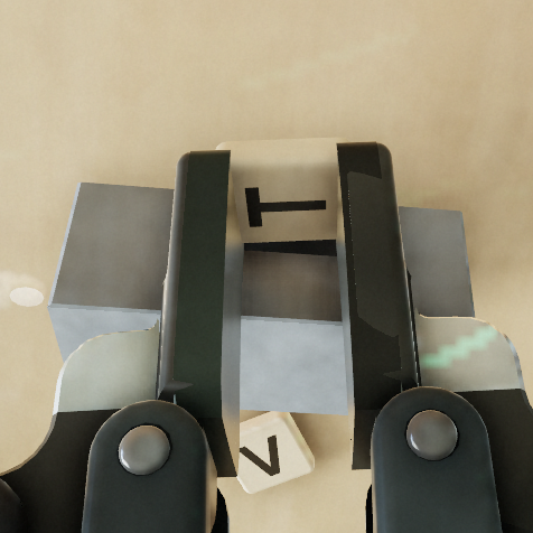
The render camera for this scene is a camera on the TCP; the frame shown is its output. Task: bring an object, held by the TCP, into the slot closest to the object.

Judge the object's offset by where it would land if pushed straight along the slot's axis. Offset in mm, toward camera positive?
4.5 mm
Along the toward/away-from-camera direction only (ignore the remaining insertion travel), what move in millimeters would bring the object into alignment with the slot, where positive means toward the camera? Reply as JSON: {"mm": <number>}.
{"mm": -4.5}
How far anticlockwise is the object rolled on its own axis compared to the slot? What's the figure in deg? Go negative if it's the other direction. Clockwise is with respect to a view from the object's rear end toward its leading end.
3
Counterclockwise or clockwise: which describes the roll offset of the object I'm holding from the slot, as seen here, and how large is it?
Counterclockwise, 3°.
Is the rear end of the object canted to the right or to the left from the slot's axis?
Left
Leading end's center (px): (288, 232)
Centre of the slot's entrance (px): (279, 235)
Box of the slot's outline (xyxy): [210, 213, 345, 257]
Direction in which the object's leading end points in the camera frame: [0.00, 0.60, 0.80]
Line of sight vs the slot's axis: 37°
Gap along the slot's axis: 6.9 mm
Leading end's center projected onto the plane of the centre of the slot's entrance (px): (285, 258)
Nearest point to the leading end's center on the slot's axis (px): (282, 208)
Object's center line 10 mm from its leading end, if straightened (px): (294, 191)
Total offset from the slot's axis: 4.7 mm
